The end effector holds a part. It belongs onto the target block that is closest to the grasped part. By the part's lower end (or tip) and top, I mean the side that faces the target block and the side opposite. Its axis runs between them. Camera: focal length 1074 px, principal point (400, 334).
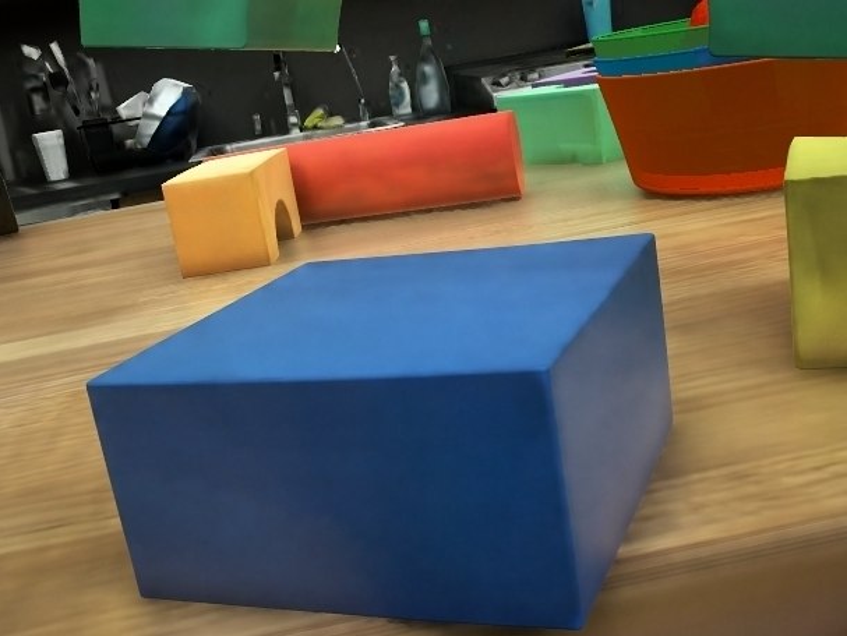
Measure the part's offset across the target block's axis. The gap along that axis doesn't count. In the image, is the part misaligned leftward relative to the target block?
No

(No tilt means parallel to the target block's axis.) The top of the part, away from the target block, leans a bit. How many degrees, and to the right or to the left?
10° to the right

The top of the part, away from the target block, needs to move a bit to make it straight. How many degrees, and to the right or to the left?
10° to the left

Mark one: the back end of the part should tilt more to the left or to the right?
left

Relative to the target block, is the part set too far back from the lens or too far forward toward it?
Too far back from the lens, 21.9 mm.
